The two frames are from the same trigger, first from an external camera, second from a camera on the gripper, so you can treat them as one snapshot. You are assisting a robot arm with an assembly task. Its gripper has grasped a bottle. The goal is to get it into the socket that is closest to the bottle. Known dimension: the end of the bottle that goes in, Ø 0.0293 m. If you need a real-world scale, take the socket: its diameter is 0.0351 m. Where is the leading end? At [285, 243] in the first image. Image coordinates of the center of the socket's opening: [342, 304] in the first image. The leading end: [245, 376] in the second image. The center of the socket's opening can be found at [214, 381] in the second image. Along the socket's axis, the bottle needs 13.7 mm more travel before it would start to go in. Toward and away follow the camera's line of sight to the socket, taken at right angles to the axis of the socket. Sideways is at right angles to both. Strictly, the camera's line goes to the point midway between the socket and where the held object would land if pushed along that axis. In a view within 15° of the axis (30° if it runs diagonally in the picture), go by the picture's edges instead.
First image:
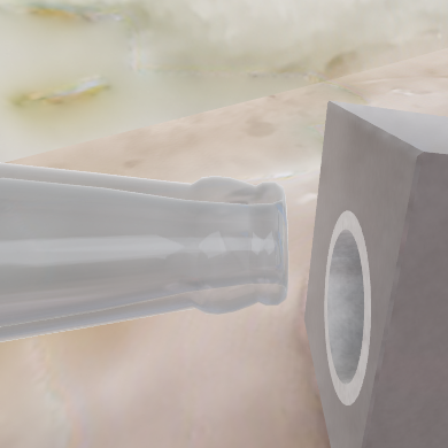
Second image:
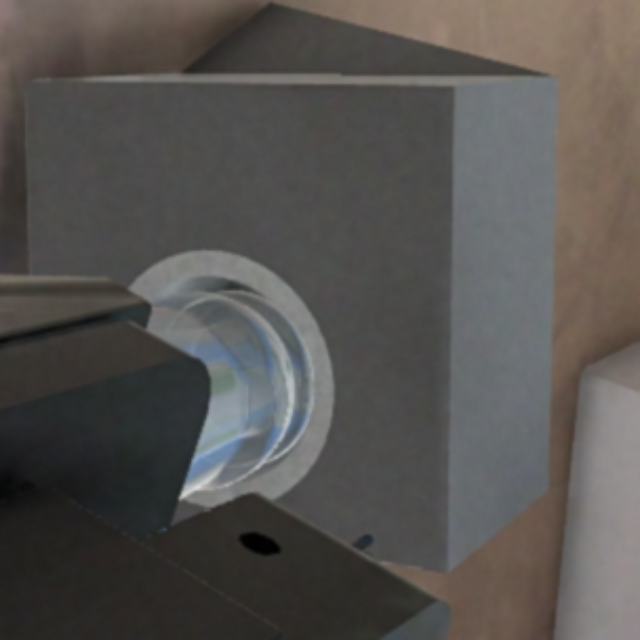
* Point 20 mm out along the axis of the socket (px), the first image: [253, 305]
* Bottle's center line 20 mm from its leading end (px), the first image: [188, 246]
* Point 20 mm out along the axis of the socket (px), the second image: [152, 405]
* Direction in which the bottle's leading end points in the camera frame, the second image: [0.52, -0.11, 0.85]
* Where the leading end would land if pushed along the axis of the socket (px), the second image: [284, 360]
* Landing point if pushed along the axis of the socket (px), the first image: [345, 245]

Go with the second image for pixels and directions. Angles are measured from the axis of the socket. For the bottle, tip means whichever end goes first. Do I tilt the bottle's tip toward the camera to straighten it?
No.

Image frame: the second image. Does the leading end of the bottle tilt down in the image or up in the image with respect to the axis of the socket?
Down

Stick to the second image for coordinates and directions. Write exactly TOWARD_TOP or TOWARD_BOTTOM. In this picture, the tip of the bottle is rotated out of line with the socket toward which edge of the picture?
TOWARD_BOTTOM

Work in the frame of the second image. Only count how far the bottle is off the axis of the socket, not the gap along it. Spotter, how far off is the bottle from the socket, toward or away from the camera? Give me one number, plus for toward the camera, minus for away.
+13.8 mm
